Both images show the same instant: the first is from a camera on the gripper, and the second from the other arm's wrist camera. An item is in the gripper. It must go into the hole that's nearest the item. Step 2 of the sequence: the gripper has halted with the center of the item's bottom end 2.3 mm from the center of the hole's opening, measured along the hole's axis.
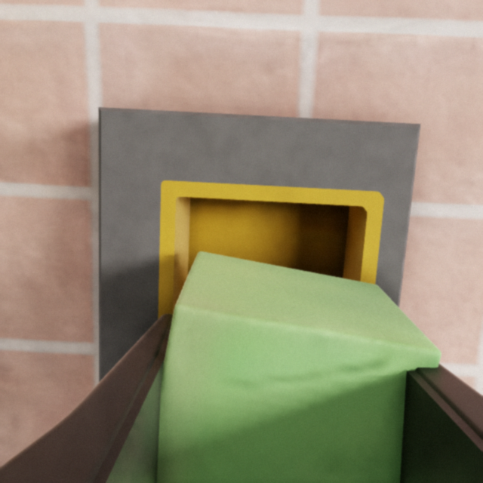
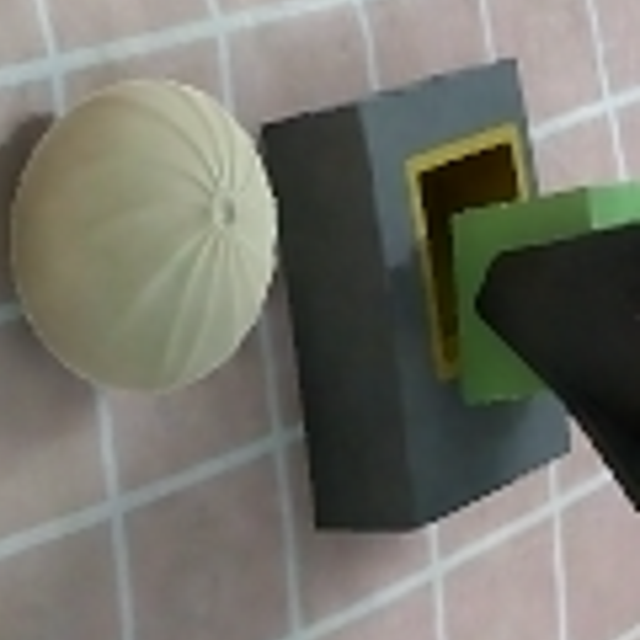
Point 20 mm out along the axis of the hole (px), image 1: (265, 333)
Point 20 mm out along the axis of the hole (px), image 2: (557, 238)
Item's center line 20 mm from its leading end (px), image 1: (277, 405)
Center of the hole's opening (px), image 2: (480, 249)
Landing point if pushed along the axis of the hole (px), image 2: (492, 304)
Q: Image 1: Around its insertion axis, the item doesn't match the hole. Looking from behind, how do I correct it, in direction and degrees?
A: Counter-clockwise by 8°
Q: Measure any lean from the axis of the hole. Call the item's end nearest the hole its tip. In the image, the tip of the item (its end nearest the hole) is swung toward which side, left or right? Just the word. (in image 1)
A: left
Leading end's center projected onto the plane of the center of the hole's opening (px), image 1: (269, 348)
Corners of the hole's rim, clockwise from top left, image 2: (416, 172), (511, 139), (538, 323), (444, 364)
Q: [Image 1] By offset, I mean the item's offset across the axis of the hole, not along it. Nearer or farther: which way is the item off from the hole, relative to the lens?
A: Farther
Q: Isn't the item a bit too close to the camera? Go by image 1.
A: No
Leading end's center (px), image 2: (500, 303)
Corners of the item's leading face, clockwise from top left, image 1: (198, 249), (378, 283), (335, 448), (165, 419)
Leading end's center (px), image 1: (269, 353)
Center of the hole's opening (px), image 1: (265, 294)
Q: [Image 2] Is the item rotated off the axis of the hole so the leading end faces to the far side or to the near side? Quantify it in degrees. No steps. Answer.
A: 3 degrees to the near side
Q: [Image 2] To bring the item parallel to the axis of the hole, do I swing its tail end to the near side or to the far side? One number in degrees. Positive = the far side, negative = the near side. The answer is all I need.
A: -3
